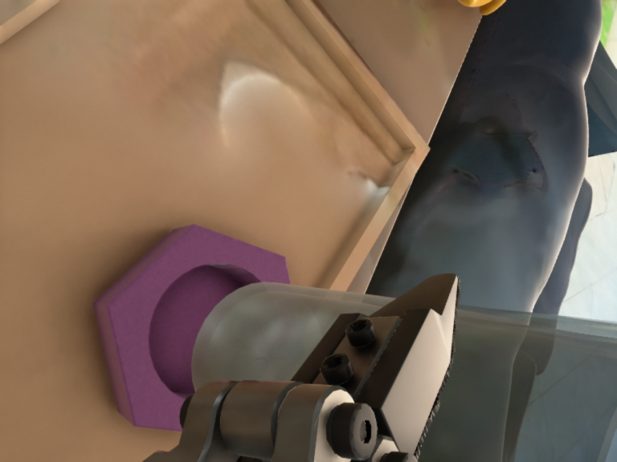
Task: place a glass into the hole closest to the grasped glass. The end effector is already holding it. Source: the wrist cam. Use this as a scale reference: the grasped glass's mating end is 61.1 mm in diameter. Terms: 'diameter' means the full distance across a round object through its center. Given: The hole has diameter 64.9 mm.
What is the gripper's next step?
Swing the glass's tail end 5° up in the image, pivoting on its leading end. Move the glass 5 mm up in the image and 4 mm towards the camera. Then slide it straight in.
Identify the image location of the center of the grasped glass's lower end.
(261, 355)
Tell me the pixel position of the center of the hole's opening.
(218, 332)
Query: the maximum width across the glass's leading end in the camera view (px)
153
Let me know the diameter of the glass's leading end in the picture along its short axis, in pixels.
124
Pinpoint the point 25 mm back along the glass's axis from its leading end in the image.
(295, 370)
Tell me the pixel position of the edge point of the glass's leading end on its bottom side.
(240, 430)
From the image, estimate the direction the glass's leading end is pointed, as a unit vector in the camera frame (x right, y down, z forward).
[-0.57, -0.01, 0.82]
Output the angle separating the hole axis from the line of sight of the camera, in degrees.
25
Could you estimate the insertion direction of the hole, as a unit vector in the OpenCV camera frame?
[-0.57, 0.08, 0.81]
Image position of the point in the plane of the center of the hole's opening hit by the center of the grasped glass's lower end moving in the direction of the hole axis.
(222, 345)
